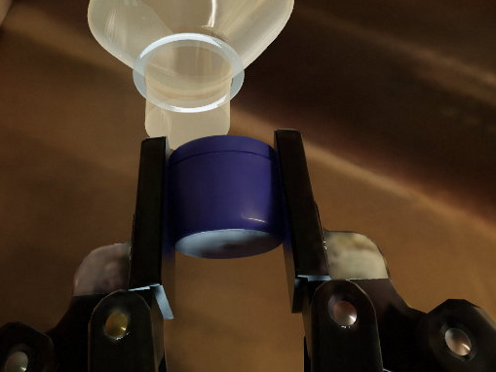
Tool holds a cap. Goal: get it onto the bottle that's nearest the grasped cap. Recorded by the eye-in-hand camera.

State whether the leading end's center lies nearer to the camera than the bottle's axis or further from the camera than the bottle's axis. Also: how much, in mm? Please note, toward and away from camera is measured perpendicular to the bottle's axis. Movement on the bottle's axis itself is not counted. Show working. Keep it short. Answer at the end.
Leading end at (222, 158), bottle at (187, 125)
Gap along the axis ≈ 6.4 mm
Pushed straight on, it lands at (221, 138)
Its miss has a component of 13.6 px further from the camera
Scale that way ≈ 2.26 px/mm
Offset = 13.6 / 2.26 = 6.0 mm
So: 6.0 mm further
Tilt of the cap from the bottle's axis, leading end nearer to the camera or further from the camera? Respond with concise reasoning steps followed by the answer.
If it were straight, the cap would be seen about 56° from end-on
It's seen about 66° from end-on
Its rear end leans 66 - 56 = 10° further from the camera, so its leading end points nearer to the camera
So: nearer
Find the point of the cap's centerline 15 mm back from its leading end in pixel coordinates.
(225, 216)
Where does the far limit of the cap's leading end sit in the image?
(221, 179)
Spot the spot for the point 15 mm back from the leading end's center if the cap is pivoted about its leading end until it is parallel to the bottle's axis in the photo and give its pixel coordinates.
(225, 211)
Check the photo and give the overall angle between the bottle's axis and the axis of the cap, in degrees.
10
